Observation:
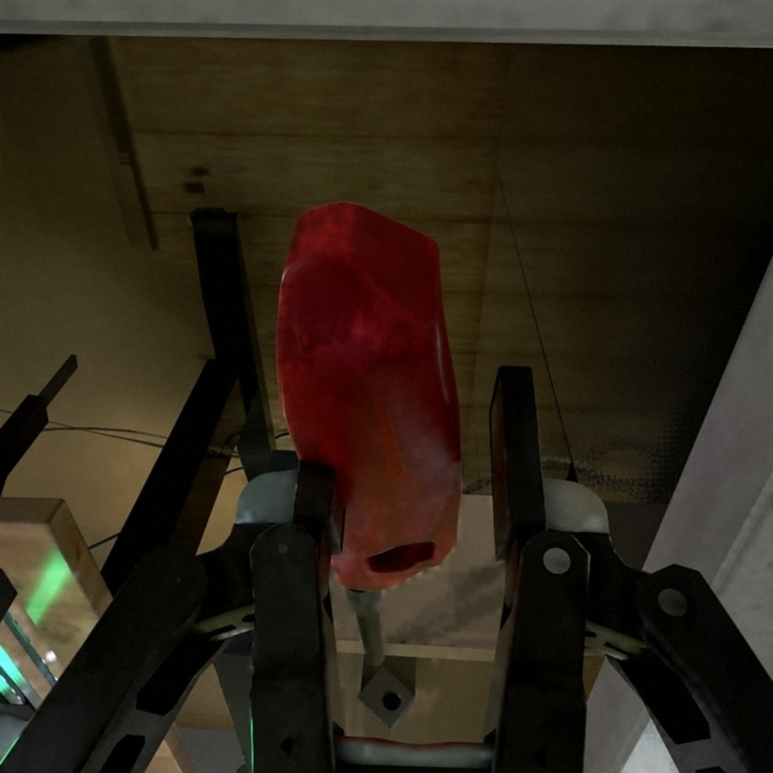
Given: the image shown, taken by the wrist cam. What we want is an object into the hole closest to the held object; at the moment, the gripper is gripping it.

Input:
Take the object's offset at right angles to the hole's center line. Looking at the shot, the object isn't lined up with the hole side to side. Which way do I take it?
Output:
Right
